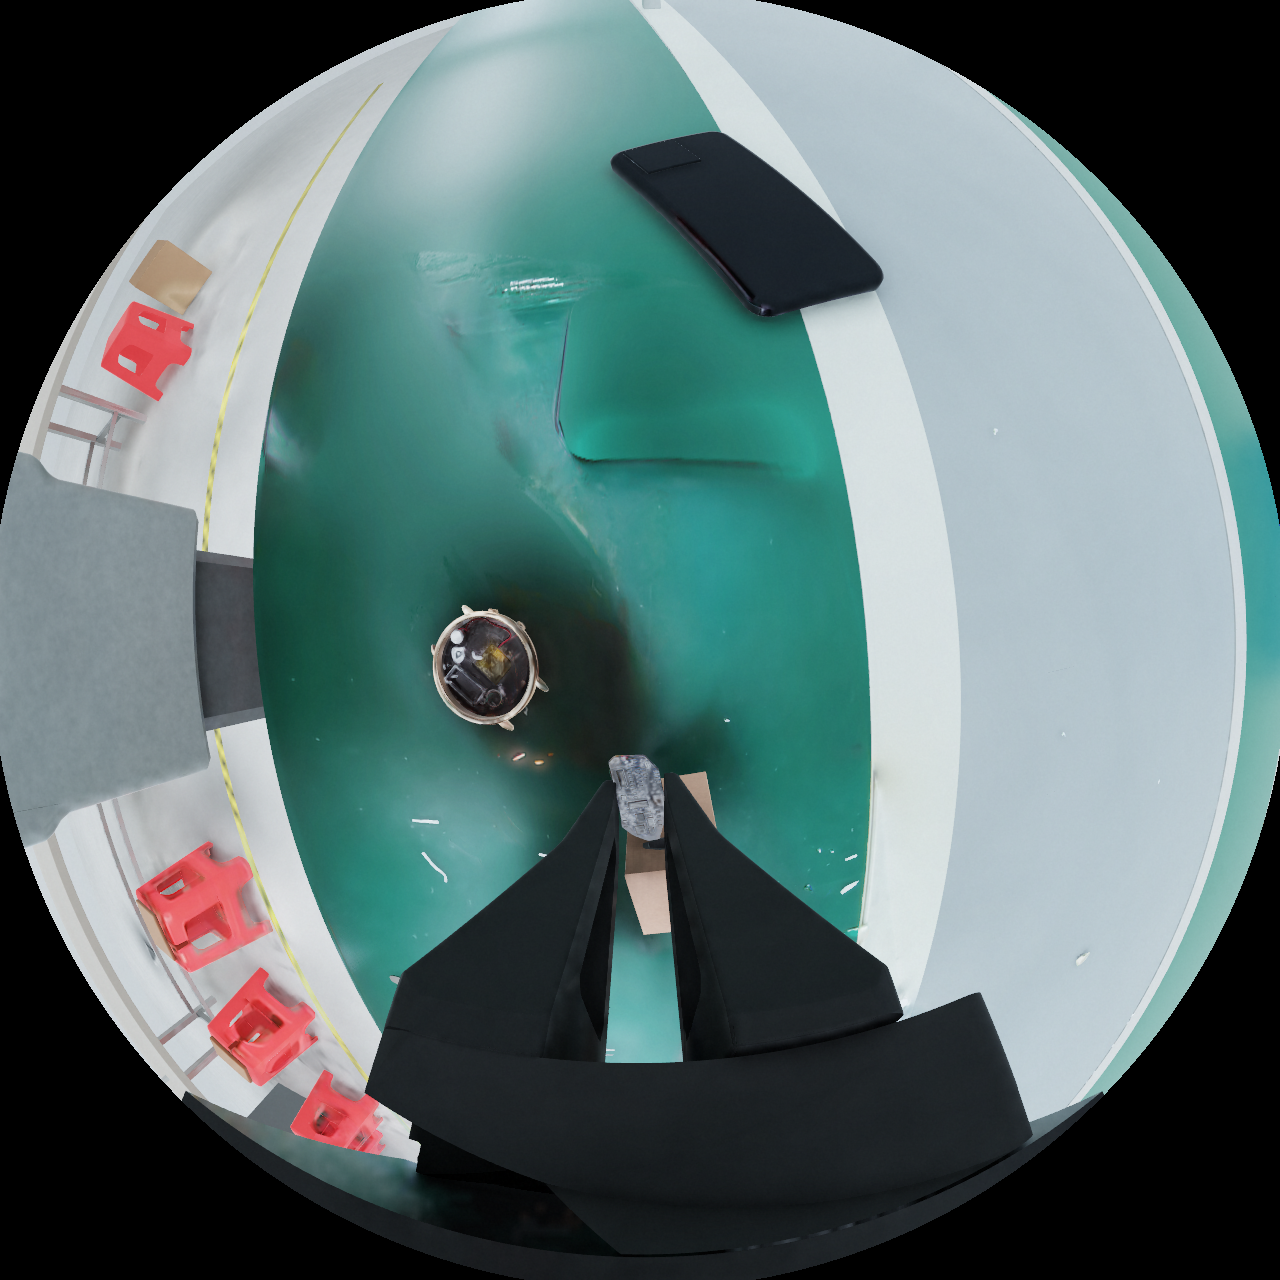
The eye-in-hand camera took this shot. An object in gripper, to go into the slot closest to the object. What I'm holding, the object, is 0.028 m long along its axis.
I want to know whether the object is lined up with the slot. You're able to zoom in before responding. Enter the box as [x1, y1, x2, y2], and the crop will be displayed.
[600, 730, 750, 880]
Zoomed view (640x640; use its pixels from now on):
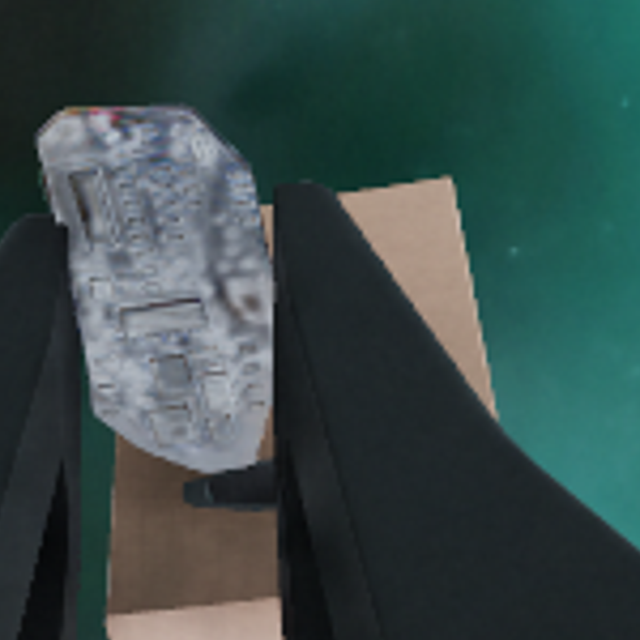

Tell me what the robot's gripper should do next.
Move the object 6.0 mm right and 1.9 mm away from the camera. Then guide it straight in.

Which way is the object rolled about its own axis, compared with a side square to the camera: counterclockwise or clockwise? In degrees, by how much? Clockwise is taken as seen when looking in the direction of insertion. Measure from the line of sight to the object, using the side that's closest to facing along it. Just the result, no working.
Clockwise, 10 deg

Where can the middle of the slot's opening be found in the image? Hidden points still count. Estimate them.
(317, 477)

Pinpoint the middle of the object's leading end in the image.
(219, 467)

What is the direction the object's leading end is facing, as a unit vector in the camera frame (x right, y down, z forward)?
[0.20, 0.93, 0.30]

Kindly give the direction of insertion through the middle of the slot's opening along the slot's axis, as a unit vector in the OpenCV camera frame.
[0.18, 0.94, 0.30]

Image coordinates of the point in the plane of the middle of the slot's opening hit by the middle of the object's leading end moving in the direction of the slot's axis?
(231, 516)
